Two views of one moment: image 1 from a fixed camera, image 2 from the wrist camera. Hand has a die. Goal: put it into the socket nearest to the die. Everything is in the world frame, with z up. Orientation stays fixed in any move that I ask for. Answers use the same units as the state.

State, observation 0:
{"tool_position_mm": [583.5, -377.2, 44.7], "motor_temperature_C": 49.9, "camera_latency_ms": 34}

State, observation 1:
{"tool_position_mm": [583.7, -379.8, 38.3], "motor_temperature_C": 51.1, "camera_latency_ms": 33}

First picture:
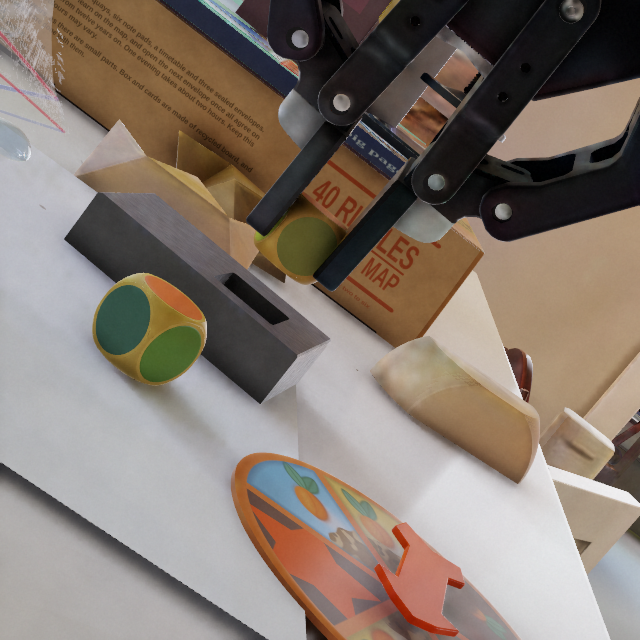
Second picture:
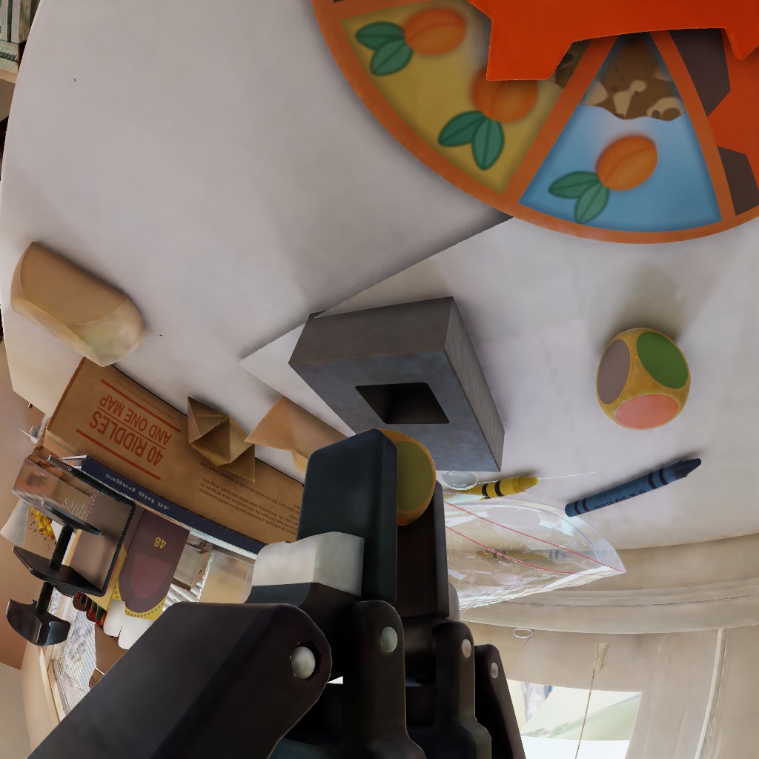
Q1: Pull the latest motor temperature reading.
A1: 51.1 C
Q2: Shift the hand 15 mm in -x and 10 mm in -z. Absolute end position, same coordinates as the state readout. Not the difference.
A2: [568.7, -379.8, 28.3]
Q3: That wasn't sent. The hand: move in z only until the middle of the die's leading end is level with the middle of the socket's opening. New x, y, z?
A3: [583.7, -379.8, 26.0]
